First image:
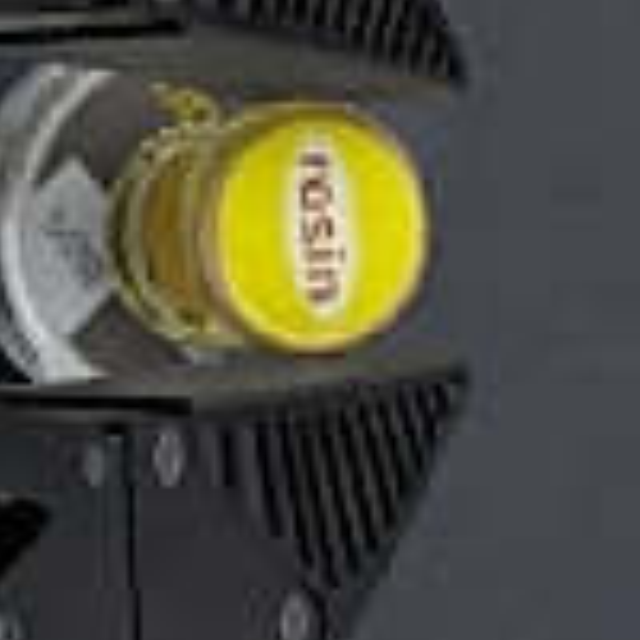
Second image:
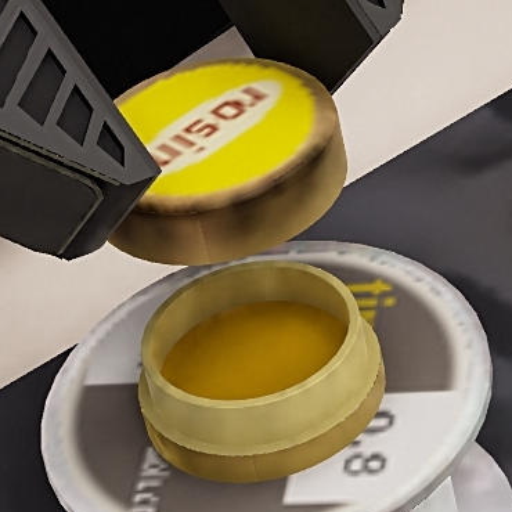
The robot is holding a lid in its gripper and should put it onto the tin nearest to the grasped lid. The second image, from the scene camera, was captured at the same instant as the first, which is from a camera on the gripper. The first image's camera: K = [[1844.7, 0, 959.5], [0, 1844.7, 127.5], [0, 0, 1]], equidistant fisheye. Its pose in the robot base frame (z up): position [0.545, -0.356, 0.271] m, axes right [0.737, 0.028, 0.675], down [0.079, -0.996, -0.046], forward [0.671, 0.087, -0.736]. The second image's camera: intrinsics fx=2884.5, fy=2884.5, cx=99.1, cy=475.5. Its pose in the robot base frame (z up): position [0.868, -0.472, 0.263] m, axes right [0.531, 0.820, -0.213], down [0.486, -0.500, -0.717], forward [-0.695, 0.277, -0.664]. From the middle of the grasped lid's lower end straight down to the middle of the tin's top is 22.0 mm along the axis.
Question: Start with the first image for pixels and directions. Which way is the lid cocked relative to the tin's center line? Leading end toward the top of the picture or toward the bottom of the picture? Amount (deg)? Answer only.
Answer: Down, 1°

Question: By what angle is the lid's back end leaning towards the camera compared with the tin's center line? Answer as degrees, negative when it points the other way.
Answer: +2

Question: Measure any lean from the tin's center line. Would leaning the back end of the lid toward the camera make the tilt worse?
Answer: Yes

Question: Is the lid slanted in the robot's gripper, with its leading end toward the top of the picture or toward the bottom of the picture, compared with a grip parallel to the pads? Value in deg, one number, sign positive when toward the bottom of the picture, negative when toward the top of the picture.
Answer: 0

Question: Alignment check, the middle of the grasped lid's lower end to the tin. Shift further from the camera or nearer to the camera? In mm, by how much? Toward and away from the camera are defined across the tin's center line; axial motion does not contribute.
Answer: Further, 0.2 mm

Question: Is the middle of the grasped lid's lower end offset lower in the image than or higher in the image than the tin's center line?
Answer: Higher

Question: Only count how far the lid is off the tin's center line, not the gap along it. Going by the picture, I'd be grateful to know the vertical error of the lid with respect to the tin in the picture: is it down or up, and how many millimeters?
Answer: Up, 0.7 mm

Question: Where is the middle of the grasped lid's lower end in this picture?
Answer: (295, 228)

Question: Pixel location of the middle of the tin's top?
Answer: (235, 234)

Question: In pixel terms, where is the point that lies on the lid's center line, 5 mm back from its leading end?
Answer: (310, 228)

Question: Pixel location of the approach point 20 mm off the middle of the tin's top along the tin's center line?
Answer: (291, 234)

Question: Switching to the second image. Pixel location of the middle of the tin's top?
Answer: (249, 331)

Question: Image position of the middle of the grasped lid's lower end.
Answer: (218, 184)

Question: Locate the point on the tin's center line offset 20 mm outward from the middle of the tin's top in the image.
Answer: (218, 201)

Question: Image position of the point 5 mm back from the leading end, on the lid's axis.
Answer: (210, 149)

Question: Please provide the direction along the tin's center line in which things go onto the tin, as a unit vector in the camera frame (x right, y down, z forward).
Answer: [0.21, 0.72, 0.66]

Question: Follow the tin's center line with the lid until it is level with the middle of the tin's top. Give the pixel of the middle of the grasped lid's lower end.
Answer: (252, 327)

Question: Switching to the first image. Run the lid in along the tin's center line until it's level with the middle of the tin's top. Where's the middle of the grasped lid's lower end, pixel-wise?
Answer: (234, 228)
